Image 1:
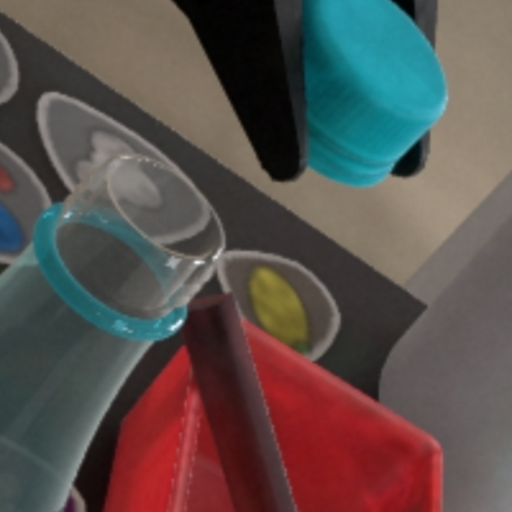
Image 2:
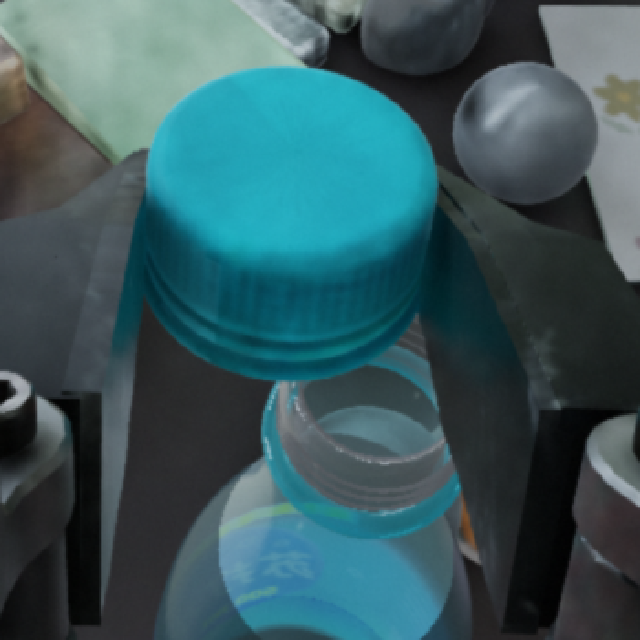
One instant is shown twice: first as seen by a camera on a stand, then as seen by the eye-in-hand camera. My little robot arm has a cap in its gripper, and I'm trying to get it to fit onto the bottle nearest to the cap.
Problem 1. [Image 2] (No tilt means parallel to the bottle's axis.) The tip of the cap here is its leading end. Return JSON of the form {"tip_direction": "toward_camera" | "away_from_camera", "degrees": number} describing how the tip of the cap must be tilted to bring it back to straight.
{"tip_direction": "away_from_camera", "degrees": 5.8}

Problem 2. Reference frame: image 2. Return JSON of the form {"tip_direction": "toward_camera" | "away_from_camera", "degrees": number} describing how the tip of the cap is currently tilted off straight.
{"tip_direction": "toward_camera", "degrees": 5.8}

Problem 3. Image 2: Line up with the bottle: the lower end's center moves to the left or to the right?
Right
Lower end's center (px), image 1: [314, 108]
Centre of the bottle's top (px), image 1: [164, 207]
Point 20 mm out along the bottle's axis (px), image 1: [234, 124]
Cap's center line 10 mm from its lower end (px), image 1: [353, 70]
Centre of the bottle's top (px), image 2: [381, 381]
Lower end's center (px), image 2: [282, 261]
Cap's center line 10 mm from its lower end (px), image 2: [289, 201]
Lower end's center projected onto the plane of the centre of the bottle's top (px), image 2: [270, 369]
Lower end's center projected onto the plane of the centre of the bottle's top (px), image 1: [224, 212]

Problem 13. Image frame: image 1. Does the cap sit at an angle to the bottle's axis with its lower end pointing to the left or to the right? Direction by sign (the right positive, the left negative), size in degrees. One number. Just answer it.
-4.6

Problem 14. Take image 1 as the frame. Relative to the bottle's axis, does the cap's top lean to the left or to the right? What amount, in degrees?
Right, 4.6°
